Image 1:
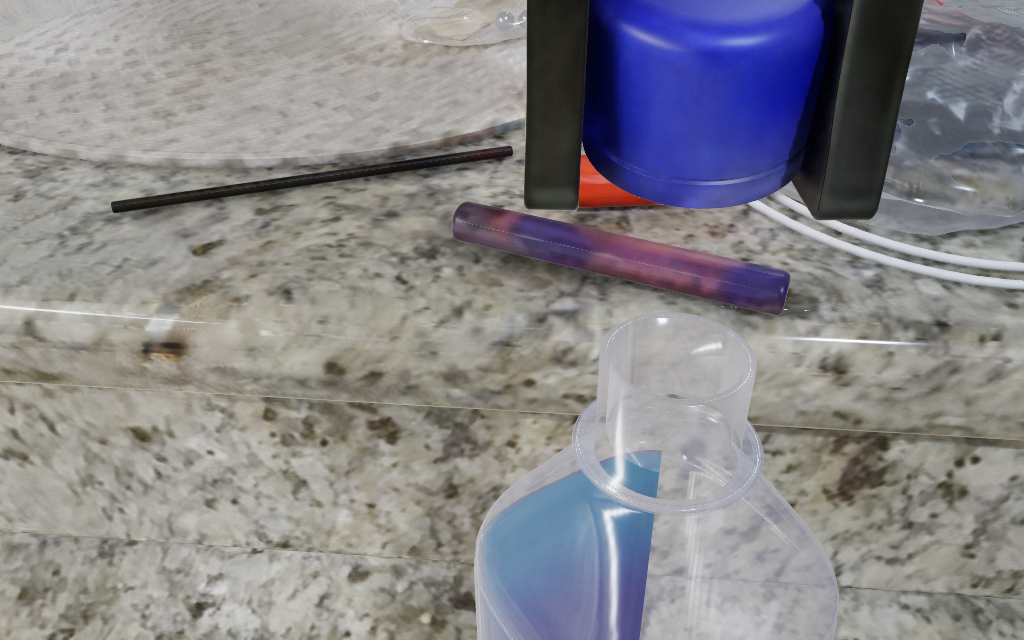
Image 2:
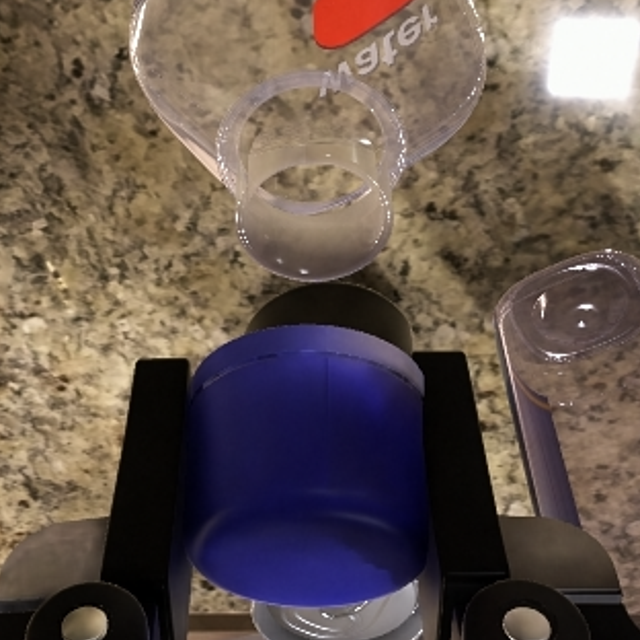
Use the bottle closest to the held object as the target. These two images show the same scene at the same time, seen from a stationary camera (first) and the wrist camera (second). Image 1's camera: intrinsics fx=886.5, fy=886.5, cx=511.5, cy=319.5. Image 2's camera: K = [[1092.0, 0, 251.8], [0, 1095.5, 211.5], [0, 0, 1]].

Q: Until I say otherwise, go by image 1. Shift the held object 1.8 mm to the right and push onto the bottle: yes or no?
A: No. Tilt the held object's back end 11.6° away from the viewer, pivoting on its leading end. Then make that move, and push it straight on.
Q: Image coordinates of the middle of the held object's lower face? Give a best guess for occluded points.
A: (692, 139)
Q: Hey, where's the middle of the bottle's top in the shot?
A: (677, 355)
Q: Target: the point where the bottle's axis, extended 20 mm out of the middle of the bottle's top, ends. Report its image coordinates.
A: (691, 250)
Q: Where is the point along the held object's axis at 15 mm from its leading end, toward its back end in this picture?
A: (705, 40)
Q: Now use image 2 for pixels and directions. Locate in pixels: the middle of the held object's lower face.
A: (307, 392)
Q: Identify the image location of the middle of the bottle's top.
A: (313, 220)
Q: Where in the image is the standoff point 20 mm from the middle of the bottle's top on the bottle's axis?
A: (317, 305)
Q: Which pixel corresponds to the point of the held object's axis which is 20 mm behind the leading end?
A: (308, 537)
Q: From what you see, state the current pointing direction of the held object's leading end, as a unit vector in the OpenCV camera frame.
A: [0.03, -0.75, 0.67]
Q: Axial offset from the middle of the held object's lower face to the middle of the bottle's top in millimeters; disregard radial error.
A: 37.6 mm
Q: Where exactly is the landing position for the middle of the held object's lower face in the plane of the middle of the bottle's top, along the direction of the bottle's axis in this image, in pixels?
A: (302, 218)
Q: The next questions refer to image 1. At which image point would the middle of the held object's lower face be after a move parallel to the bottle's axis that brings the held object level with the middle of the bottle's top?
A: (666, 353)
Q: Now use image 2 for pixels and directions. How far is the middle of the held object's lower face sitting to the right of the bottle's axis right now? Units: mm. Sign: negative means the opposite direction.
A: -1.7
